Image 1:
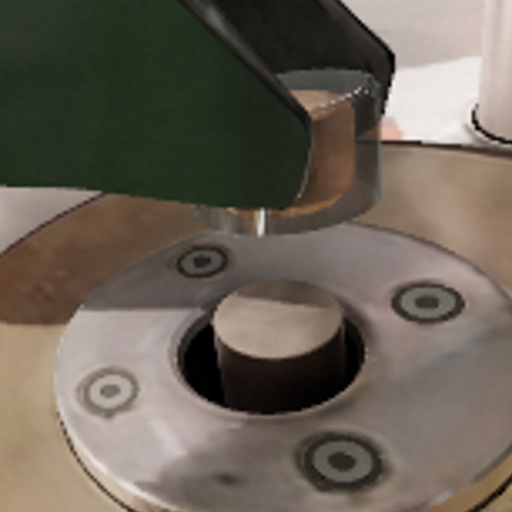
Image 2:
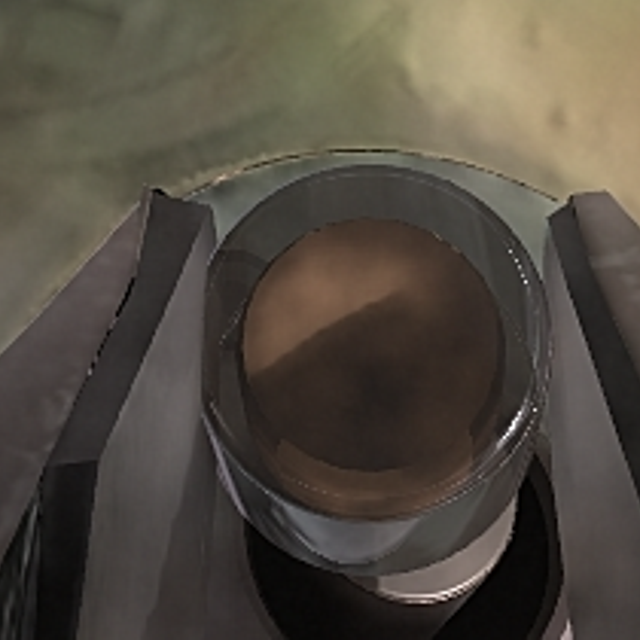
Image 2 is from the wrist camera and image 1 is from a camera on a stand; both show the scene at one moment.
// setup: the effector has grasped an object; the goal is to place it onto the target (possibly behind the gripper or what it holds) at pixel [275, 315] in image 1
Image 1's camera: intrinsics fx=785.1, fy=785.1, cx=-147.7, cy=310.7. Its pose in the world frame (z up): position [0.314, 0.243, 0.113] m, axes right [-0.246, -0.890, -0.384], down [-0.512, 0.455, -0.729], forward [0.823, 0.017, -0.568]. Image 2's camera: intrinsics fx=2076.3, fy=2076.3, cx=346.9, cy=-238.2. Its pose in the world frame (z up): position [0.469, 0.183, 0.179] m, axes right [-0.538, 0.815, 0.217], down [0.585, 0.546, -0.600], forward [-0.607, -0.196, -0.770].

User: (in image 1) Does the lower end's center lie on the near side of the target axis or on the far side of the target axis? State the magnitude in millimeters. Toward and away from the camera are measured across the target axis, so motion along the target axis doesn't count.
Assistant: far side, 6.4 mm
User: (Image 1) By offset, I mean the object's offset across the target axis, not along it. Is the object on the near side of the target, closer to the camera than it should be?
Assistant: No
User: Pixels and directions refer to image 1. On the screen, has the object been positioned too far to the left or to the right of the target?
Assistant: It has been positioned too far to the right.
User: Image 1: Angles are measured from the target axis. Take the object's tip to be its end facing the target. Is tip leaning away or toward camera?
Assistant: toward
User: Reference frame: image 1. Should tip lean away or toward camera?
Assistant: away
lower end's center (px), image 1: [283, 204]
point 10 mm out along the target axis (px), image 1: [270, 267]
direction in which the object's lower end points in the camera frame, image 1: [0.29, 0.88, 0.39]
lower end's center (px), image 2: [372, 402]
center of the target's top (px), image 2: [409, 483]
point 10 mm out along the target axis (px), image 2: [440, 440]
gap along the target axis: 16.6 mm
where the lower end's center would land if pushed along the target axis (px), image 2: [325, 477]
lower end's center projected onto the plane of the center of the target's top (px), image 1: [290, 287]
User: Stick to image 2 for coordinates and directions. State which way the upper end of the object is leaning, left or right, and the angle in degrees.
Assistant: Left, 13.5 degrees
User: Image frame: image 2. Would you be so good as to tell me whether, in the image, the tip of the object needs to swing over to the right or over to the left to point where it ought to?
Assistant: It needs to swing 13.5° over to the left.
